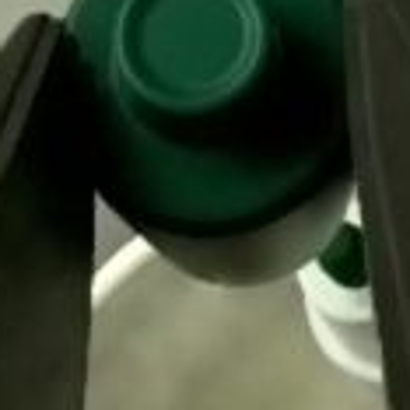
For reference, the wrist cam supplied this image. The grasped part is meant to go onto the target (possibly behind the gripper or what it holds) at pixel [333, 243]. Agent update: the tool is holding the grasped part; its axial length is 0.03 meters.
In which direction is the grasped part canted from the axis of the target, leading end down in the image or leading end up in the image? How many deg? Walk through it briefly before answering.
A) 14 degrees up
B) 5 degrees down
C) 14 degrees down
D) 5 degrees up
Leading end at [239, 167]
20 mm back along its center line: [206, 80]
If it were straight, that would be at [148, 114]
The difference has a component of 30.6 px up in the image
At about 16.03 px/mm, that's 30.6 / 16.03 = 1.9 mm
Its back end leans asin(1.9 / 20) = 5° that way, so its leading end points down in the image
Answer: B
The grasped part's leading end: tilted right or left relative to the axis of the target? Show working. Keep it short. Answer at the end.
Leading end at [239, 167]
20 mm back along its center line: [206, 80]
If it were straight, that would be at [148, 114]
The difference has a component of 57.1 px right
At about 14.99 px/mm, that's 57.1 / 14.99 = 3.8 mm
Its back end leans asin(3.8 / 20) = 11° that way, so its leading end points left
Answer: Left
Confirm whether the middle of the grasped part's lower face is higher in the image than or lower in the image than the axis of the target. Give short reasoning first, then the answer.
Leading end at [239, 167], target at [333, 243]
Gap along the axis ≈ 31.5 mm
Pushed straight on, it lands at [339, 225]
Its miss has a component of 18.0 px up in the image
Scale that way ≈ 11.71 px/mm
Offset = 18.0 / 11.71 = 1.5 mm
Answer: Higher
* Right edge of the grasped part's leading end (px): [356, 165]
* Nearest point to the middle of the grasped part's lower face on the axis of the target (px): [231, 189]
